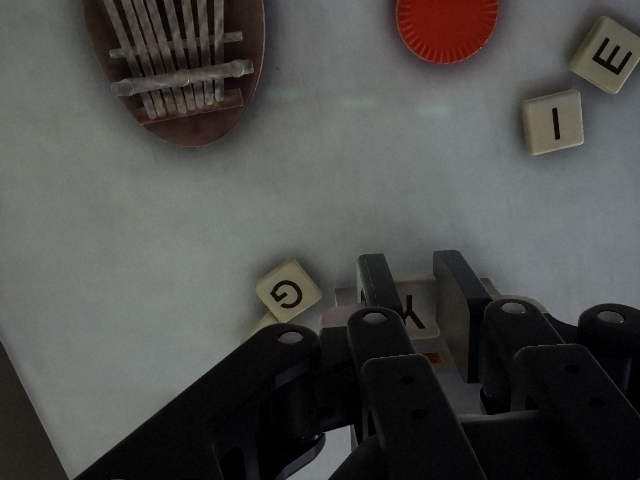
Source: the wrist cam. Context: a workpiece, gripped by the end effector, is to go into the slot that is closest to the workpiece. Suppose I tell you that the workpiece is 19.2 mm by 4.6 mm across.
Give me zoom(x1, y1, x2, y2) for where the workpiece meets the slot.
zoom(350, 250, 510, 410)
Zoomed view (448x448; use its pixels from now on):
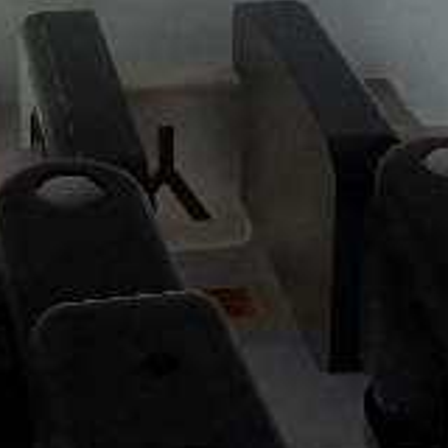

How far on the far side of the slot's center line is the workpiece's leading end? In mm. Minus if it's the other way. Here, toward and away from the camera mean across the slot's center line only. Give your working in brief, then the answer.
Leading end at [158, 244], slot at [155, 307]
Gap along the axis ≈ 6.0 mm
Pushed straight in, it lands at [158, 294]
Its miss has a component of 12.9 px to the far side
Scale that way ≈ 4.84 px/mm
Offset = 12.9 / 4.84 = 2.7 mm
Answer: 2.7

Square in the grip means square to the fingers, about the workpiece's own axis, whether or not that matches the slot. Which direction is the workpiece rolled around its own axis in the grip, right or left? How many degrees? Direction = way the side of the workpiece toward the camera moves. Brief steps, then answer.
Across its leading end, its midline runs from [68, 250] to [247, 238]
Square in the fingers, that would run from [67, 250] to [247, 238]
So it's rolled about 1° right
Answer: 1 degree right

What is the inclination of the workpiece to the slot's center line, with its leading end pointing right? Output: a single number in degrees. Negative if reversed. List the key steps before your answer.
Leading end at [158, 244]
10 mm back along its center line: [158, 160]
If it were straight, that would be at [156, 158]
The difference has a component of 2.2 px right
At about 9.73 px/mm, that's 2.2 / 9.73 = 0.2 mm
Its back end leans asin(0.2 / 10) = 1° that way, so its leading end points left
Answer: -1

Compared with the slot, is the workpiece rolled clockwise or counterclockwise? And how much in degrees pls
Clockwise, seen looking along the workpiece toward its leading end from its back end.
1 degree counterclockwise
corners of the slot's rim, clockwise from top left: [55, 300], [245, 286], [258, 315], [62, 329]
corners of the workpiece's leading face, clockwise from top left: [65, 239], [242, 227], [252, 249], [71, 261]
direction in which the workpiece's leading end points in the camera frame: [0.04, 0.93, 0.36]
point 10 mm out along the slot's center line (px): [154, 222]
